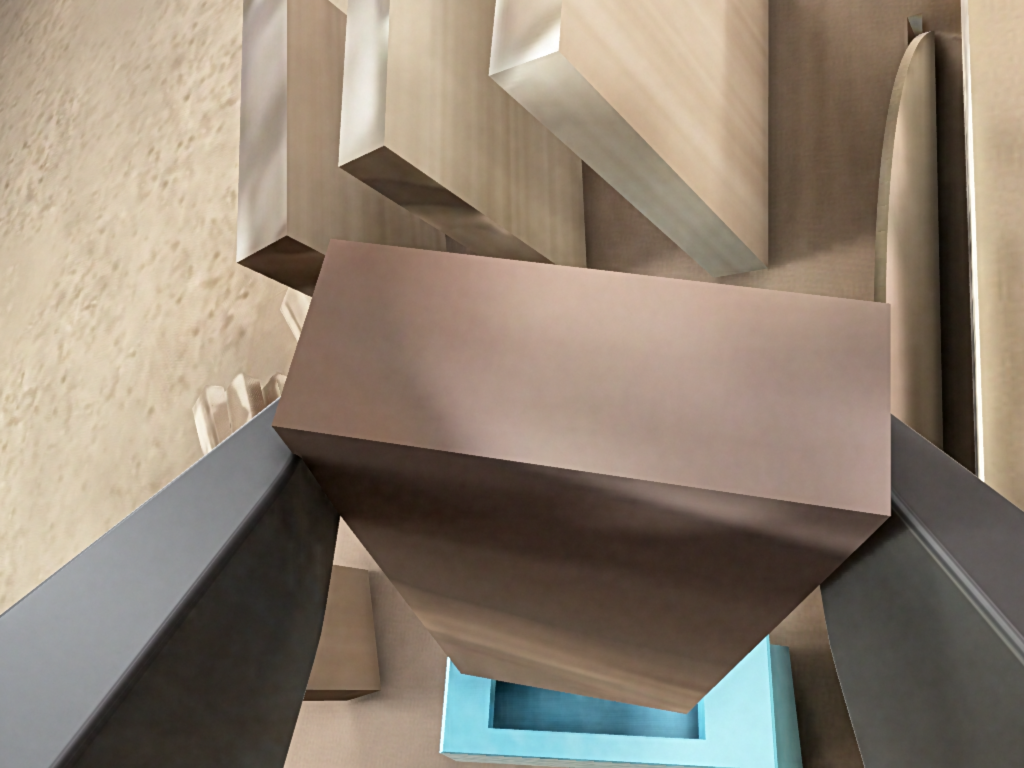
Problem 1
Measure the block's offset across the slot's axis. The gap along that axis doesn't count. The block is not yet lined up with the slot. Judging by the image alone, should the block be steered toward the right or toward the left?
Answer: Toward the right
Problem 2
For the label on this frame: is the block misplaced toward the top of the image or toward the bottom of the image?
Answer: Top
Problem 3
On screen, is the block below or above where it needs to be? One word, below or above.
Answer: above
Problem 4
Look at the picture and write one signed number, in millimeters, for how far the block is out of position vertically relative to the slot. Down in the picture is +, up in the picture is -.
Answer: -5 mm
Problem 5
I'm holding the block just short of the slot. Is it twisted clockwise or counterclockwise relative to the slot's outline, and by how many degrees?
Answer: Clockwise, 7.0 degrees.
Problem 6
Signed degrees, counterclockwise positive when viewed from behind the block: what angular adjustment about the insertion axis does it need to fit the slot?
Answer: +7.0
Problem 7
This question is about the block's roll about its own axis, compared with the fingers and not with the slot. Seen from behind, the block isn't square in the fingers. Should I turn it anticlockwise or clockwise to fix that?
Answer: anticlockwise
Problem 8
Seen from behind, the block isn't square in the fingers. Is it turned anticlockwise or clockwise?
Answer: clockwise
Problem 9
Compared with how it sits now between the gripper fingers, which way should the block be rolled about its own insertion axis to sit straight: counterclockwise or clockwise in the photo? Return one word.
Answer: counterclockwise
